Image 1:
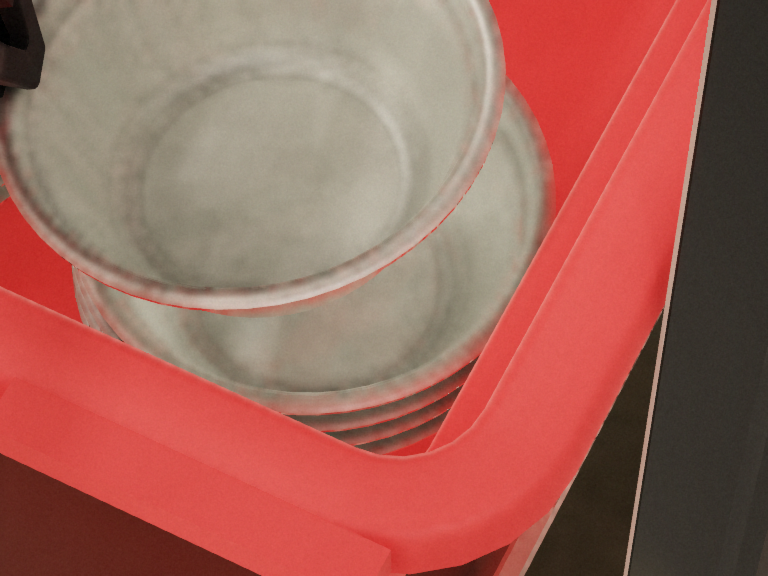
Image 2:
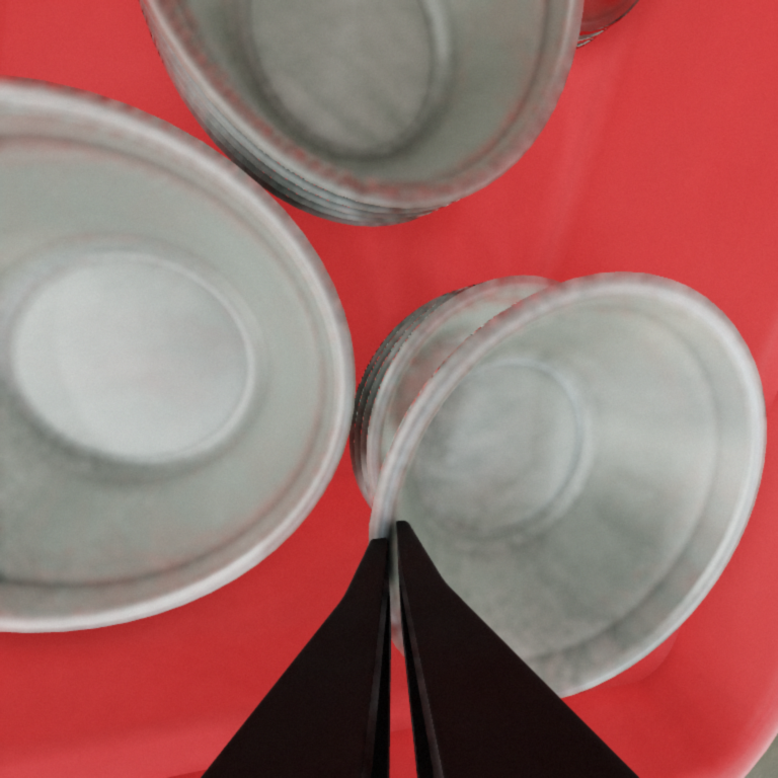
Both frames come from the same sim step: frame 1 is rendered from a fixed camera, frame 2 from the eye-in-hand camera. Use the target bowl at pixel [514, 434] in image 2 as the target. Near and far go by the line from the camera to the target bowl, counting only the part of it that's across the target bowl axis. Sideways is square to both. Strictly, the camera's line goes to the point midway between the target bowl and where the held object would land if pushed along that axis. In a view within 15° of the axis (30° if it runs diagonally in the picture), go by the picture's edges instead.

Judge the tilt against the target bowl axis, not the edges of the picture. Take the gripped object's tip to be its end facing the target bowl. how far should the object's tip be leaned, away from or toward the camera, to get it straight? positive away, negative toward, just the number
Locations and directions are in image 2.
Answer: -4.6°
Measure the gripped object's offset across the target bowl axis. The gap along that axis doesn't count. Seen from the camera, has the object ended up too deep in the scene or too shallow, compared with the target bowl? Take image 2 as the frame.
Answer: Too shallow
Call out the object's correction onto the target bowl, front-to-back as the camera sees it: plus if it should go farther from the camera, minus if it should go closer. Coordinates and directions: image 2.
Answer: +8.1 mm
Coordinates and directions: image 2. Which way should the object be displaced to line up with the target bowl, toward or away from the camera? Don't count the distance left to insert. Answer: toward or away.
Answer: away
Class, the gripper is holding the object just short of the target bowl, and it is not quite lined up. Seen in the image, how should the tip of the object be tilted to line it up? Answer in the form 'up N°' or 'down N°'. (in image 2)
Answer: down 2.1°
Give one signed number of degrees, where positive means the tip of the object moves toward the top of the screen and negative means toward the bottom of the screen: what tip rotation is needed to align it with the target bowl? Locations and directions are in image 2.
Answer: -2.1
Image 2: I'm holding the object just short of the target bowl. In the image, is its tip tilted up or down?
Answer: Up
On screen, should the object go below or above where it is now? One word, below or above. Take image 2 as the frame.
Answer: above
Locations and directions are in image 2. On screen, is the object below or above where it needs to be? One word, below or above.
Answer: below
